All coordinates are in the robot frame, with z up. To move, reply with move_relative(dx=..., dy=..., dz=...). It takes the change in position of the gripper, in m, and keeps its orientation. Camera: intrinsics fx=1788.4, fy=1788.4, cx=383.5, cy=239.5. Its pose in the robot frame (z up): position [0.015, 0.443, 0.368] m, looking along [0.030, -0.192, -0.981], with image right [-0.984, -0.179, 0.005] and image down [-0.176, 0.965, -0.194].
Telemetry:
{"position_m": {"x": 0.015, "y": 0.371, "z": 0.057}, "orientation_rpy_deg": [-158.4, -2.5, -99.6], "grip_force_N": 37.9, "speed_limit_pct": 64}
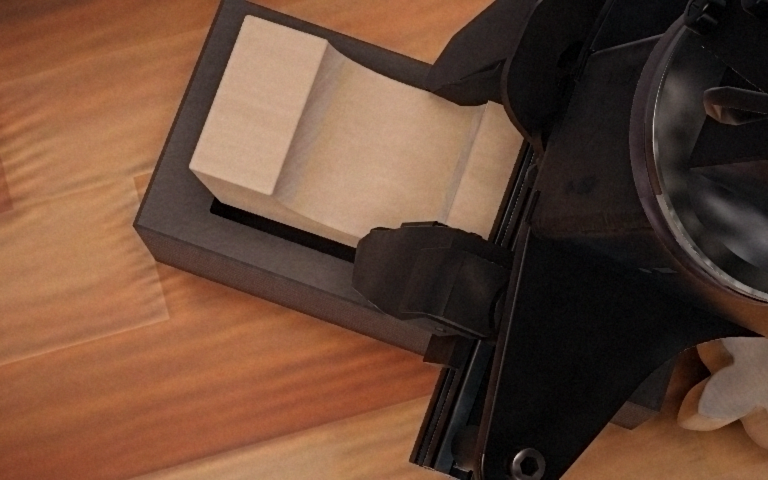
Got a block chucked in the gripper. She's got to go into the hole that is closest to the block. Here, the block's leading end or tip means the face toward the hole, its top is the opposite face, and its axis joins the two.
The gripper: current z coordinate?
0.057
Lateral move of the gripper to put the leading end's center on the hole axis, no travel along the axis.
move_relative(dx=0.000, dy=0.000, dz=0.000)
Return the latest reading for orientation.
[-158.4, -2.5, -99.6]
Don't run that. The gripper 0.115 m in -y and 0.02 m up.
move_relative(dx=0.000, dy=-0.115, dz=0.020)
